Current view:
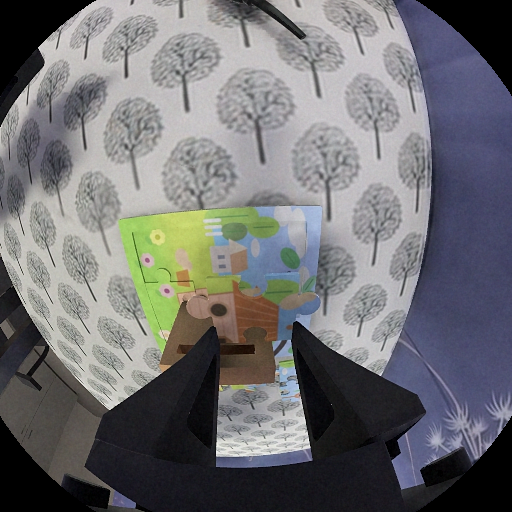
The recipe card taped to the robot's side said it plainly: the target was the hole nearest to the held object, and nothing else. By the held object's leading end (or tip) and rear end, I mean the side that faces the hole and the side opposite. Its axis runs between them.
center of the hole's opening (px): x=215, y=349
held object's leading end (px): x=255, y=341
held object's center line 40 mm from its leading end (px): x=254, y=279
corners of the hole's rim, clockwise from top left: x=178, y=344, x=254, y=344, x=255, y=353, x=176, y=353
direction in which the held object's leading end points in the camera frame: [0.01, 0.91, 0.41]
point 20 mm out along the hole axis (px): x=210, y=326
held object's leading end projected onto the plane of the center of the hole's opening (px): x=255, y=352
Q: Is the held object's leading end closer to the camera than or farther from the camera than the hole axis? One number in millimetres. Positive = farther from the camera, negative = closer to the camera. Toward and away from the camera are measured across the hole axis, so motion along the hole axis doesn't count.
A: -6
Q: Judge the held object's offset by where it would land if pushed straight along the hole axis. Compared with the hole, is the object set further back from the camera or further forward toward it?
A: Further forward
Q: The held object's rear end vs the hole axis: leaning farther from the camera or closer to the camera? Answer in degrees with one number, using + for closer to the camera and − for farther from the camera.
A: +1
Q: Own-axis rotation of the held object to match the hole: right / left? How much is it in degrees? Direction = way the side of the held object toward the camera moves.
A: right, 1°
